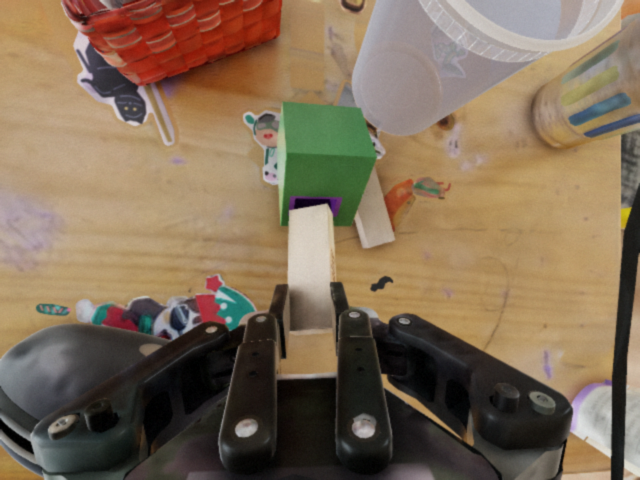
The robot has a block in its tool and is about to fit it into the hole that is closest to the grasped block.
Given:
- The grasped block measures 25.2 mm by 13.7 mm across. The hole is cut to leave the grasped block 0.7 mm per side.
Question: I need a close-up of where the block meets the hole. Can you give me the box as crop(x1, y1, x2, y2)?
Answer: crop(220, 180, 410, 370)
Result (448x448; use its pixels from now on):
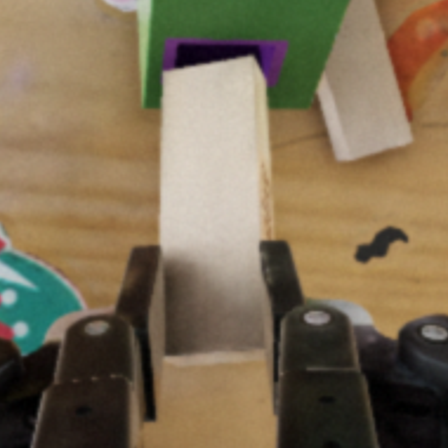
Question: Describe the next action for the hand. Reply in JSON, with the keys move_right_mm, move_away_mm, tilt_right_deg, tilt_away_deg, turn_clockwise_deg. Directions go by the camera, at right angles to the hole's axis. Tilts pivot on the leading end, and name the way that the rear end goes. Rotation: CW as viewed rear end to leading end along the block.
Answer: {"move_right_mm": 2.7, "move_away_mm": 0.4, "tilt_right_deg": 5, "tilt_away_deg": -9, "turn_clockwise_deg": 25}
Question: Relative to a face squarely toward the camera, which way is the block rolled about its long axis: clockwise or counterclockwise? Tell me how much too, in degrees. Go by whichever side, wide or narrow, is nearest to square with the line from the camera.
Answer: Counterclockwise, 17°
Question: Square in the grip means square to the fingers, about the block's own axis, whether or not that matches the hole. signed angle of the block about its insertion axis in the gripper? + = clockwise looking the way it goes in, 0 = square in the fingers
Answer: -17°
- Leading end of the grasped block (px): [215, 75]
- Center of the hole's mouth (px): [223, 63]
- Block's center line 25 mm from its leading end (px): [216, 159]
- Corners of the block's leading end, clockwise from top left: [162, 70], [253, 54], [266, 80], [179, 95]
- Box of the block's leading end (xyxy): [162, 54, 266, 95]
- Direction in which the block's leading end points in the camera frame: [-0.03, -0.90, 0.44]
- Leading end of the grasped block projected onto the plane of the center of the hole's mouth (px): [213, 63]
